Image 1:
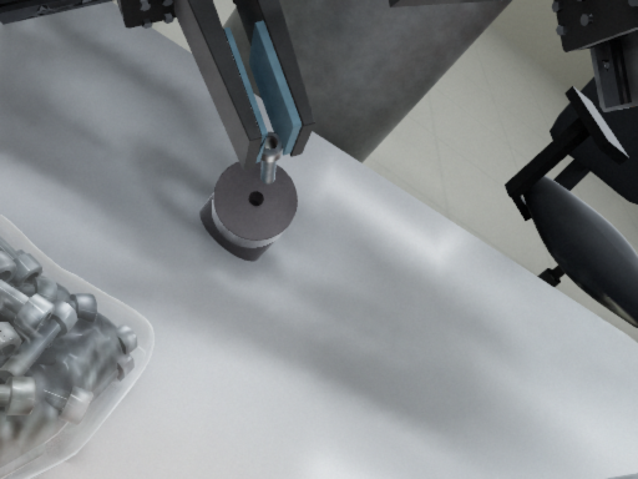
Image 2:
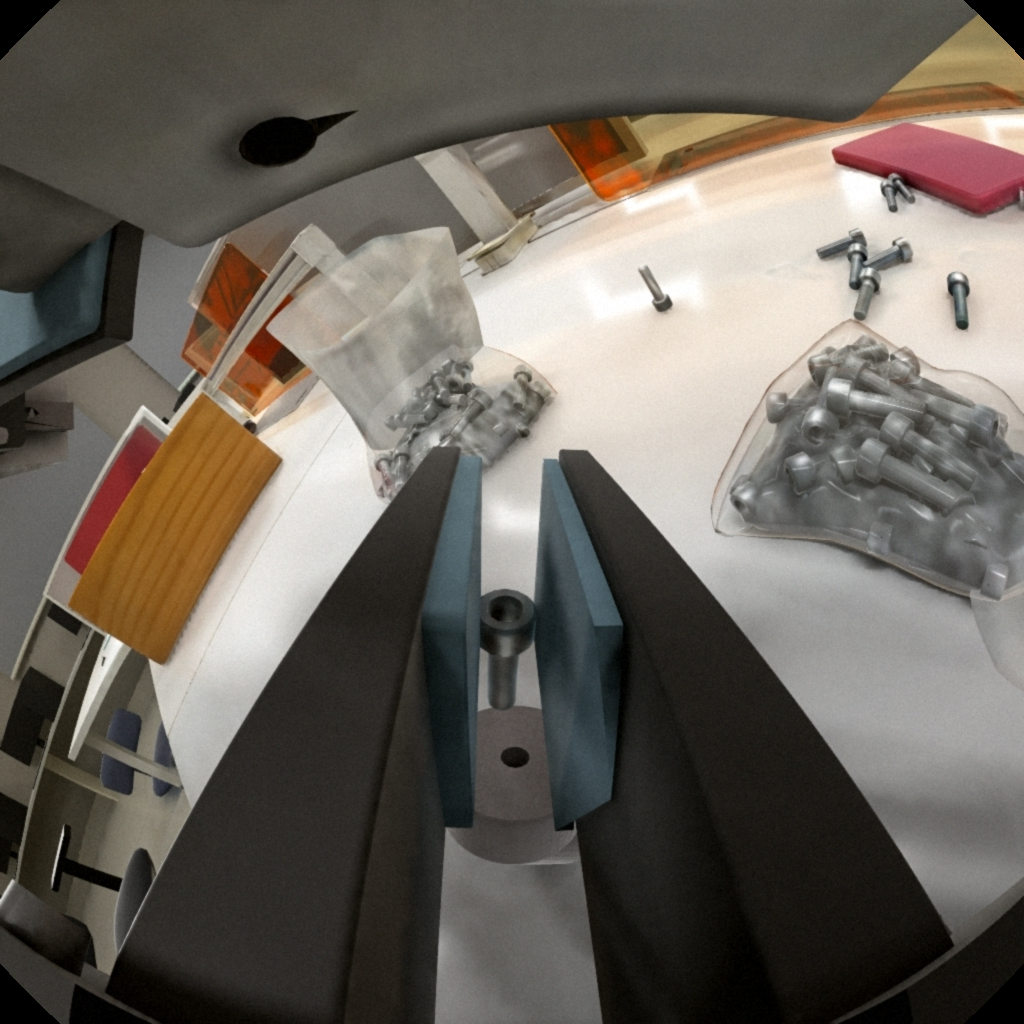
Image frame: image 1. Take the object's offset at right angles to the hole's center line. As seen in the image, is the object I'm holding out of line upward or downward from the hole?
upward
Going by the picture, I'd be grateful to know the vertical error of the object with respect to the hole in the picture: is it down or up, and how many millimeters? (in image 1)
Up, 3.4 mm
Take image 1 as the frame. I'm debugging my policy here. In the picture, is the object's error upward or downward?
Upward
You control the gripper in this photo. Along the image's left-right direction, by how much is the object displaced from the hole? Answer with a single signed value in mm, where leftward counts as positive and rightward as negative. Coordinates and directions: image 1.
-2.3 mm
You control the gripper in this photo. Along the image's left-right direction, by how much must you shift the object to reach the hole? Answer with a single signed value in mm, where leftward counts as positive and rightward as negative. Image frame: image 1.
+2.3 mm
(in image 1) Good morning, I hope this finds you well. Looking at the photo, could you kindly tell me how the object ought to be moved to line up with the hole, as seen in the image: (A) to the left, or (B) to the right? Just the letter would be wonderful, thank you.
A
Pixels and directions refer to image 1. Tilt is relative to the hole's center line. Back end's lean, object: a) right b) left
b
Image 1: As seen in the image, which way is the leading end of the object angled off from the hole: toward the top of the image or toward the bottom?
bottom
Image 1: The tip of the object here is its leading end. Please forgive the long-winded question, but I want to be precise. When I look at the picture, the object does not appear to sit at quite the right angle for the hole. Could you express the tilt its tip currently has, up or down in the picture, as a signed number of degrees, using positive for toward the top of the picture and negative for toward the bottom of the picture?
-14°
